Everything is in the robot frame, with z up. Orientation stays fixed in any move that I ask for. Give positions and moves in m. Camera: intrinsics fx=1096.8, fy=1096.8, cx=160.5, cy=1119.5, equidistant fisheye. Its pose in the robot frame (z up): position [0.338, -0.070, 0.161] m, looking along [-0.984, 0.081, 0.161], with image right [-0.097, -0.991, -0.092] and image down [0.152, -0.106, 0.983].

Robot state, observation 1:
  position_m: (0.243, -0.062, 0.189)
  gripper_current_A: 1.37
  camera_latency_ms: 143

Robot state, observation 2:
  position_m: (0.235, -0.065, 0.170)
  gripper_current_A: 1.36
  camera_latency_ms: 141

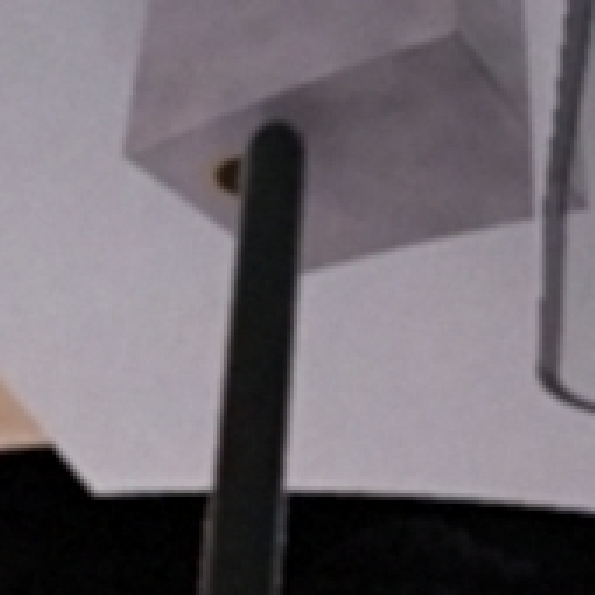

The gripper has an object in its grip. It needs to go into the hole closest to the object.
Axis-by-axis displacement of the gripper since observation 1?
(-0.008, -0.003, -0.019)

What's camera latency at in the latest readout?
141 ms

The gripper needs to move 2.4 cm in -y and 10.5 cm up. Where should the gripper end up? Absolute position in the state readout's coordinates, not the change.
(0.235, -0.089, 0.275)

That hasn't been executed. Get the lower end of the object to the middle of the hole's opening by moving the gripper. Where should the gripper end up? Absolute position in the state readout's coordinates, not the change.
(0.221, -0.062, 0.168)
